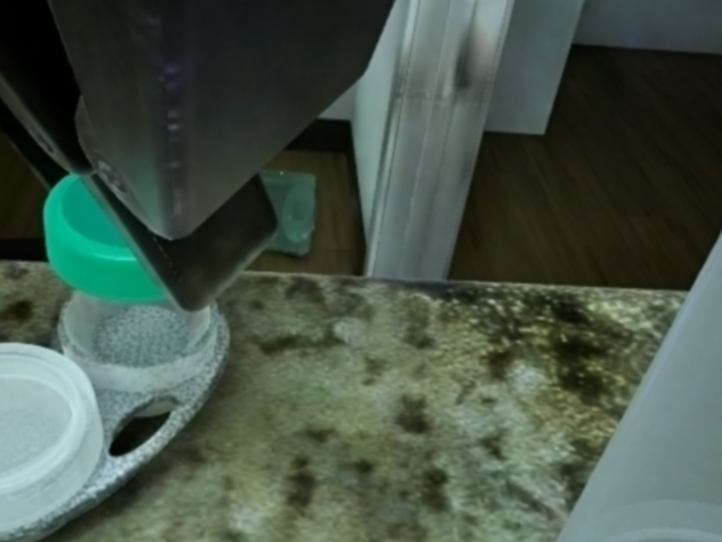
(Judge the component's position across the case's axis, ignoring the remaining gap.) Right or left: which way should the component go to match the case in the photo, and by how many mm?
Left, 1.4 mm
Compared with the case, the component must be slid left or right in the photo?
Left
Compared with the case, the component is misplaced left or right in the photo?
Right
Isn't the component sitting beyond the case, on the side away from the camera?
Yes
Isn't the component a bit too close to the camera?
No
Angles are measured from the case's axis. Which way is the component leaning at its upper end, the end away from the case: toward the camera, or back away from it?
Toward the camera
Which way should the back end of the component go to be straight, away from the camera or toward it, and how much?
Away from the camera, 3 degrees.
